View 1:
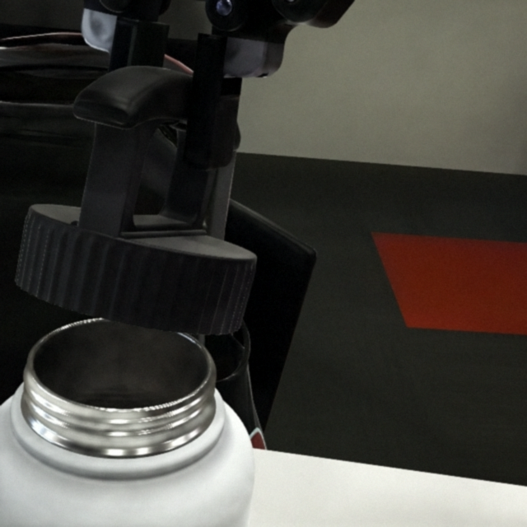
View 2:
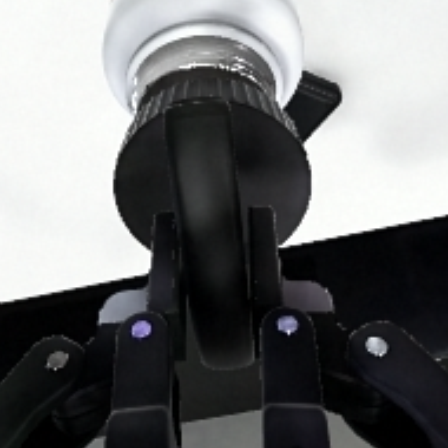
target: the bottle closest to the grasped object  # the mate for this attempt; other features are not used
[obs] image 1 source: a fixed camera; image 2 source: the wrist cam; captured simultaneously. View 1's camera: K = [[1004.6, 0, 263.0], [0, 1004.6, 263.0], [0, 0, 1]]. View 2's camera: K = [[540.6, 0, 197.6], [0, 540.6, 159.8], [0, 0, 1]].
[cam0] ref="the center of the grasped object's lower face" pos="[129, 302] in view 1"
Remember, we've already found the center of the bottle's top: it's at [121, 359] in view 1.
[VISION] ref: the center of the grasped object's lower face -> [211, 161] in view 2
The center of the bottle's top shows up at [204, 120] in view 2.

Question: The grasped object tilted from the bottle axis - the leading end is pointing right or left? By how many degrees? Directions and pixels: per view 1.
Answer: left, 9 degrees
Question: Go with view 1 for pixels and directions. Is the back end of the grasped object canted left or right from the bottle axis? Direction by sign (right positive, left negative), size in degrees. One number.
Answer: 9
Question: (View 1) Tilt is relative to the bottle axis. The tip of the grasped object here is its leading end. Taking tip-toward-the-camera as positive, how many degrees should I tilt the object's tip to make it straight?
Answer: -17 degrees
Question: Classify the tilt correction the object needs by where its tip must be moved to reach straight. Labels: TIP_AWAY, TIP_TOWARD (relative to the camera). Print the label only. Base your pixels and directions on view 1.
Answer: TIP_AWAY
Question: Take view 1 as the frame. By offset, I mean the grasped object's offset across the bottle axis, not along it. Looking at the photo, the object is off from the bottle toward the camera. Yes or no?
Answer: Yes
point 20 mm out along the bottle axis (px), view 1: [124, 302]
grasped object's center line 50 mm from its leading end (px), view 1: [165, 139]
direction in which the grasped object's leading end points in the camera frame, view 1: [-0.23, 0.97, 0.11]
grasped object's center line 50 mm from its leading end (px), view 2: [214, 242]
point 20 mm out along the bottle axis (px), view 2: [204, 157]
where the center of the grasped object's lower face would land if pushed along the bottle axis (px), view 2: [210, 122]
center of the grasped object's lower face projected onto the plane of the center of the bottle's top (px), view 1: [126, 363]
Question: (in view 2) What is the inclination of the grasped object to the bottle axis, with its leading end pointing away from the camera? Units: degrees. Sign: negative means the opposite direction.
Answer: 20
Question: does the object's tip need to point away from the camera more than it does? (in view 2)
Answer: no
